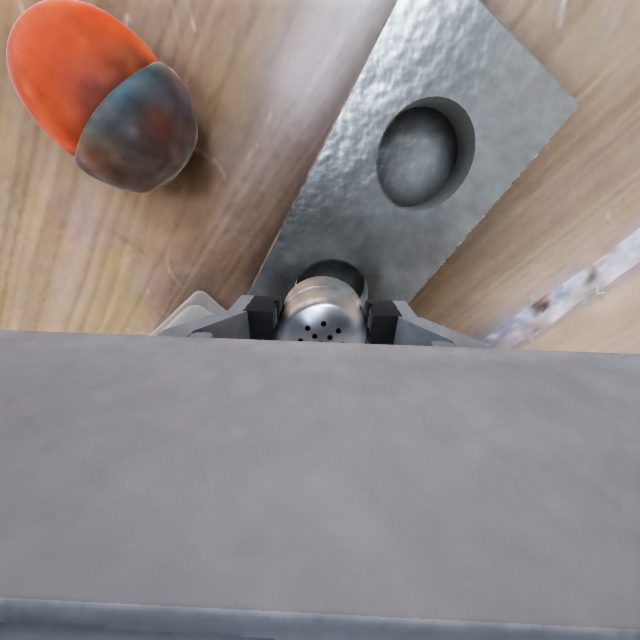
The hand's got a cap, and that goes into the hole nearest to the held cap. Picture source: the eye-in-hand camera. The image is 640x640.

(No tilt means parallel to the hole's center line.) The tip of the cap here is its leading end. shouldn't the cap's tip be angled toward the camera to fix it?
yes
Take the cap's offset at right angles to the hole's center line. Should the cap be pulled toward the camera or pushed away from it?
pulled
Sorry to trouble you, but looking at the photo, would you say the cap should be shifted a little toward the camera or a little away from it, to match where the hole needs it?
toward
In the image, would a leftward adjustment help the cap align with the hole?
No
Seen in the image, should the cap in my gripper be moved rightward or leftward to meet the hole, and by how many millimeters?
Rightward, 3.4 mm
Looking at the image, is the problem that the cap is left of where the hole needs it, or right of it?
It's left of it.
